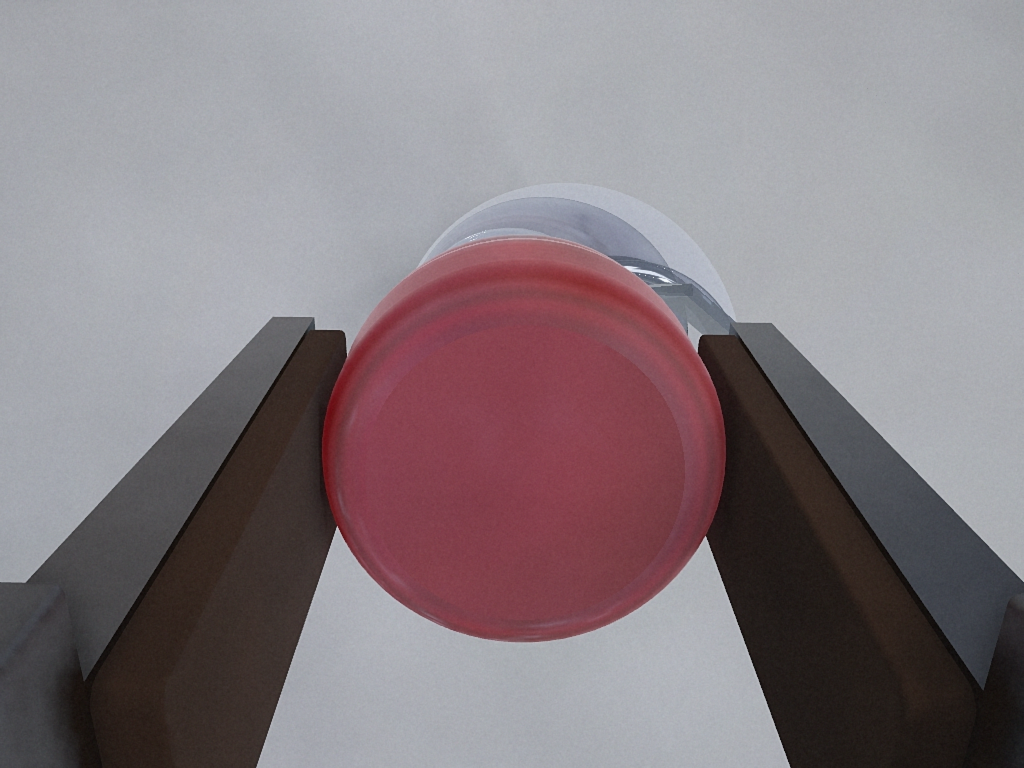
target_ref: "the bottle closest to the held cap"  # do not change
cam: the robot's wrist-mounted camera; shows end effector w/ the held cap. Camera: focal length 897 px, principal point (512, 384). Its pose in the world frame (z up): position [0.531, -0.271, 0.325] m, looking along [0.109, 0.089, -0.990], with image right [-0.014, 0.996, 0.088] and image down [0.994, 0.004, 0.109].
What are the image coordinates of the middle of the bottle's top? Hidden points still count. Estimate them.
(655, 398)

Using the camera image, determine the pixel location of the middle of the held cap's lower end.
(520, 402)

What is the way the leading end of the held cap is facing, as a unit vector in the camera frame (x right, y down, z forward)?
[0.00, -0.30, 0.95]

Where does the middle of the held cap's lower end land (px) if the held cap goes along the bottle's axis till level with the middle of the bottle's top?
(506, 383)

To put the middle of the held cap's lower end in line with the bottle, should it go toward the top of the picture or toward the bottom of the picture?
down

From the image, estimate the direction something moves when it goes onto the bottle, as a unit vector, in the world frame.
[0.00, 0.00, -1.00]

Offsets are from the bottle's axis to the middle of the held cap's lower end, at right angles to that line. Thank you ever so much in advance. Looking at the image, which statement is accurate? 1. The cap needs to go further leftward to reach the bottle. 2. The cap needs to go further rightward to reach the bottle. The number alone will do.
2

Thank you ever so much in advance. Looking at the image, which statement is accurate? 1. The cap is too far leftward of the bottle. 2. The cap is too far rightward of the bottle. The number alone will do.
1

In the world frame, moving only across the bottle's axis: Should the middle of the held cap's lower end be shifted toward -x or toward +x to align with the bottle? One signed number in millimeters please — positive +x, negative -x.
1.7

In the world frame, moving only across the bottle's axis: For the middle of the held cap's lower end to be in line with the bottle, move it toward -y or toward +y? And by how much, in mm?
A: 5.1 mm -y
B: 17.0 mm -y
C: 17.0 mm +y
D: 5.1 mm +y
C

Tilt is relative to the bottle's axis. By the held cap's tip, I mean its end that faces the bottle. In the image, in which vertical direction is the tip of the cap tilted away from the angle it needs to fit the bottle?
Up

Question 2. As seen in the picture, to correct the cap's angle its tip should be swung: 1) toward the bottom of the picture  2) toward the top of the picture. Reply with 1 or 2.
1

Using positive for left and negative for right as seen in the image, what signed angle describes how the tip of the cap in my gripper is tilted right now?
-5°

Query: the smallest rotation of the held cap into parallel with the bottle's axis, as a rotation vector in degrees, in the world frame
[-5, -12, 0]

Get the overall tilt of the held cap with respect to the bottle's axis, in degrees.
12
